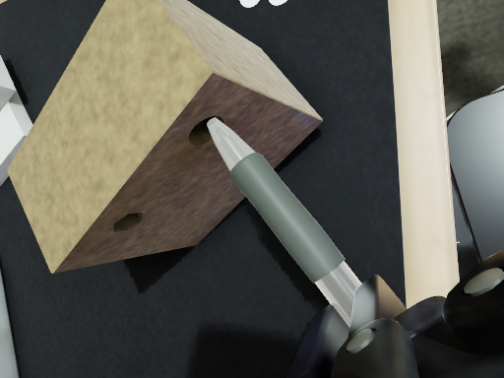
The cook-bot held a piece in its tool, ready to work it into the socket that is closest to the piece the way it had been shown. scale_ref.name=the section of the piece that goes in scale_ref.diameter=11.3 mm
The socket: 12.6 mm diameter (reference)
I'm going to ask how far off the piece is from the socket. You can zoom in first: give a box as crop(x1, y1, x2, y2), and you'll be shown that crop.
crop(140, 60, 310, 230)
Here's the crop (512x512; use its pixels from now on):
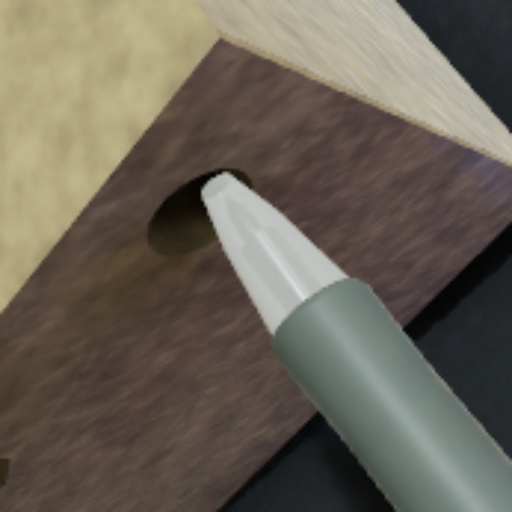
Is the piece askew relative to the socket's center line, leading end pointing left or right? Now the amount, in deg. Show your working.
Leading end at (216, 185)
30 mm back along its center line: (394, 417)
If it were straight, that would be at (383, 416)
The difference has a component of 9.2 px right
At about 10.76 px/mm, that's 9.2 / 10.76 = 0.9 mm
Its back end leans asin(0.9 / 30) = 2° that way, so its leading end points left
=> left, 2 degrees
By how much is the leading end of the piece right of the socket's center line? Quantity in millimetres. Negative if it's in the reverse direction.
3.0
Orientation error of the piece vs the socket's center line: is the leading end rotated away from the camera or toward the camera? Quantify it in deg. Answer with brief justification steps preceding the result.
If it were straight, the piece would be seen about 58° from end-on
It's seen about 64° from end-on
Its back end leans 64 - 58 = 6° away from the camera, so its leading end points toward the camera
=> toward, 6 degrees
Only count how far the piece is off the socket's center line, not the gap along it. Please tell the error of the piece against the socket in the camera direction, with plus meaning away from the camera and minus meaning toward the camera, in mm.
-3.4 mm
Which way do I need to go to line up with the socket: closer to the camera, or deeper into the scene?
Deeper into the scene.
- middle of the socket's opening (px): (200, 213)
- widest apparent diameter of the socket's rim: 122 px
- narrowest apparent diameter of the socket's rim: 64 px
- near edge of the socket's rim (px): (180, 186)
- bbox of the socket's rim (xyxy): [146, 168, 252, 256]
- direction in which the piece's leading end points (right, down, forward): [-0.59, -0.77, 0.24]
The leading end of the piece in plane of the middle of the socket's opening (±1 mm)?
yes
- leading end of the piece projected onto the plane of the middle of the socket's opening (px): (213, 182)
